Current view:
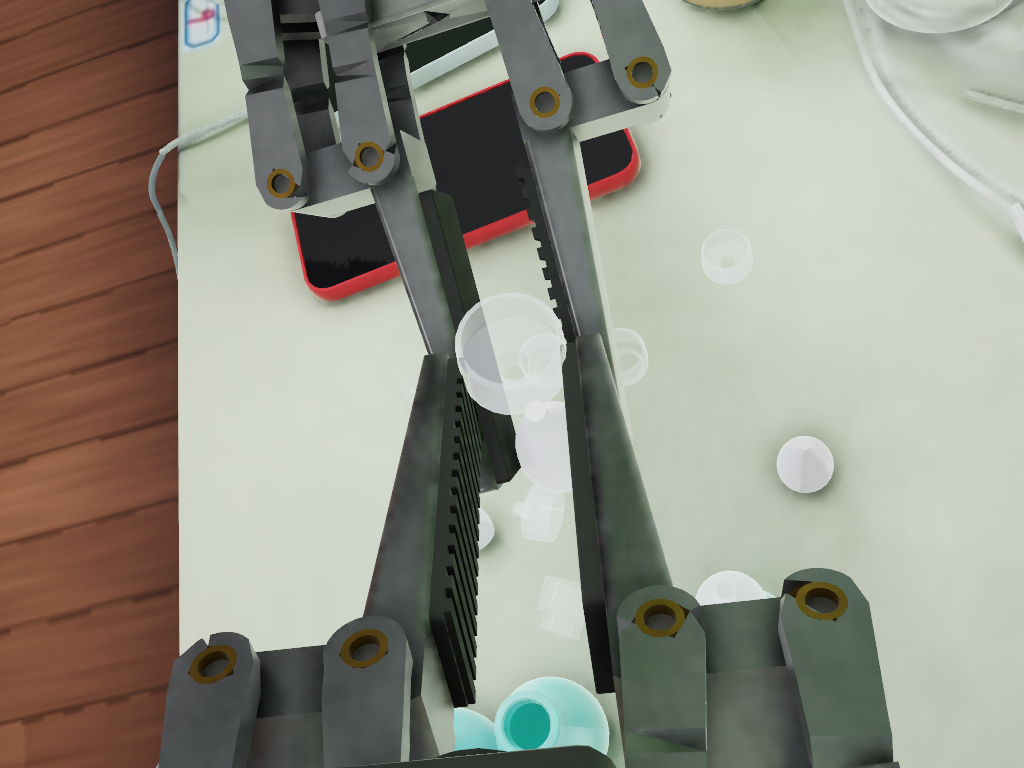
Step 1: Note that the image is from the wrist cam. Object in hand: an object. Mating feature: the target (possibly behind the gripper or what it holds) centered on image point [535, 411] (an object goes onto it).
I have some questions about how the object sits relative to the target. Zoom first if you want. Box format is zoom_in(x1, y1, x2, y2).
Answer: zoom_in(440, 310, 570, 440)
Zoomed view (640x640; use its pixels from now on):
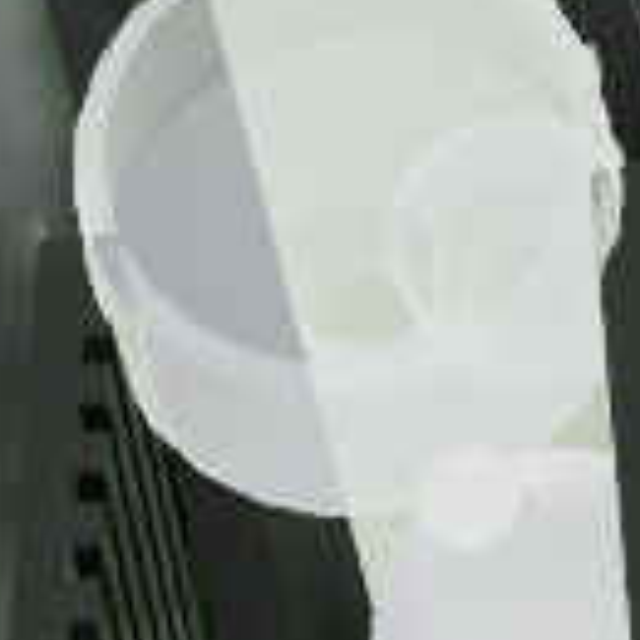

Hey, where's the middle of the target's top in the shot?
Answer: (469, 497)

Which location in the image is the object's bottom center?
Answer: (377, 336)

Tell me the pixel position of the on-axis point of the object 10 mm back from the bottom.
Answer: (355, 227)

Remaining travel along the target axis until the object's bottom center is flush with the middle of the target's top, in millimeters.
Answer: 17 mm

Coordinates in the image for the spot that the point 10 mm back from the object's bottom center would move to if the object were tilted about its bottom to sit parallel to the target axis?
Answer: (307, 230)

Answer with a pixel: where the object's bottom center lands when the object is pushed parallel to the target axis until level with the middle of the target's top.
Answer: (484, 498)

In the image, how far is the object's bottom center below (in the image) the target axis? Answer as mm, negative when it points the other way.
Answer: 0

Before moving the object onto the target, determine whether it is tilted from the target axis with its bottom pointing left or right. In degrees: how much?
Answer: left, 10.4°

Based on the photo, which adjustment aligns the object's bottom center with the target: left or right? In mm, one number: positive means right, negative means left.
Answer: -1

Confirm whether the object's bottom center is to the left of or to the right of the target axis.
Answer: right

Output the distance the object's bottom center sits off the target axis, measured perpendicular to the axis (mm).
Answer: 1 mm
